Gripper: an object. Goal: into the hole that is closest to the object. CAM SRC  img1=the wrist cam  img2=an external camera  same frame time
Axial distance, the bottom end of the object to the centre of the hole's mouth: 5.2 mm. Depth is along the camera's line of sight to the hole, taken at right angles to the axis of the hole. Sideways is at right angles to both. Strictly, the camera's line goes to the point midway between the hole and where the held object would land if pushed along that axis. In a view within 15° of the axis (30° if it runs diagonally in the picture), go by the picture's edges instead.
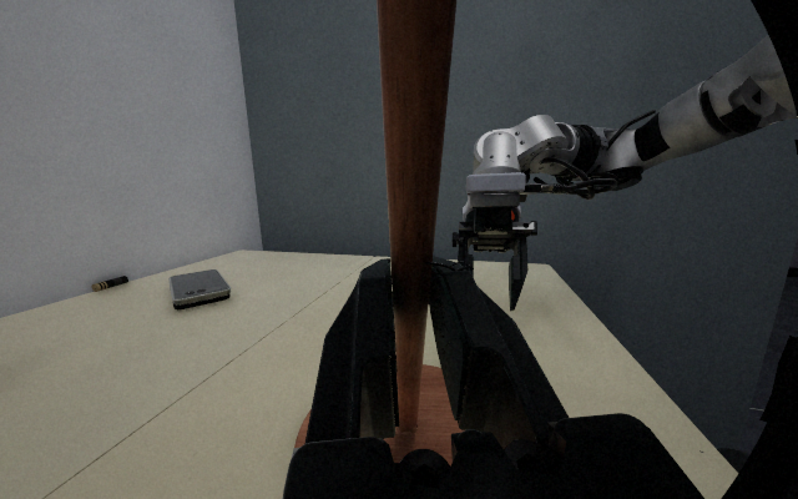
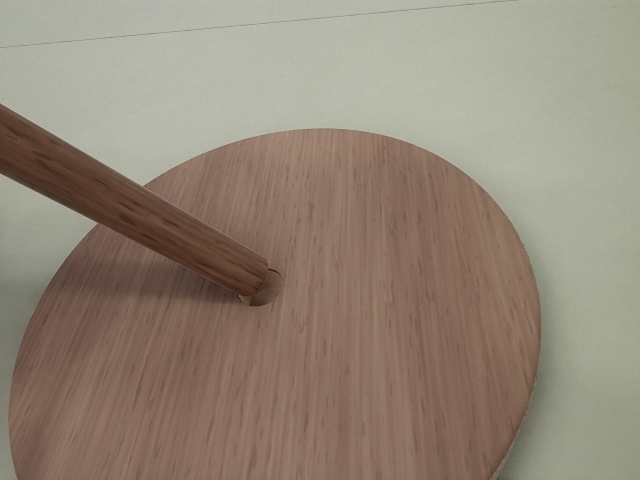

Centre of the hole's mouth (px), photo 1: [407, 426]
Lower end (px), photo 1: [408, 419]
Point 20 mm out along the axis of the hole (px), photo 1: [407, 400]
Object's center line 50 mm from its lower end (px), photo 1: [409, 393]
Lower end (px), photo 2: [254, 277]
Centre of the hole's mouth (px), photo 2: [259, 286]
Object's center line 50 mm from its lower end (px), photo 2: [73, 179]
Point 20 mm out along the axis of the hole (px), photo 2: [236, 240]
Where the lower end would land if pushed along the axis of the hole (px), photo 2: [260, 288]
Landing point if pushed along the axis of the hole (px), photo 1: [408, 426]
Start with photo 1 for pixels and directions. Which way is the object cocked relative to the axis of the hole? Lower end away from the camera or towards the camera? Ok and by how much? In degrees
Away, 33.2°
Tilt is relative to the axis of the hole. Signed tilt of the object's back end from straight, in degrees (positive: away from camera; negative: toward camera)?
-33.2°
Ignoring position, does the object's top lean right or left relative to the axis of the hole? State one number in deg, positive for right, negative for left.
+0.4
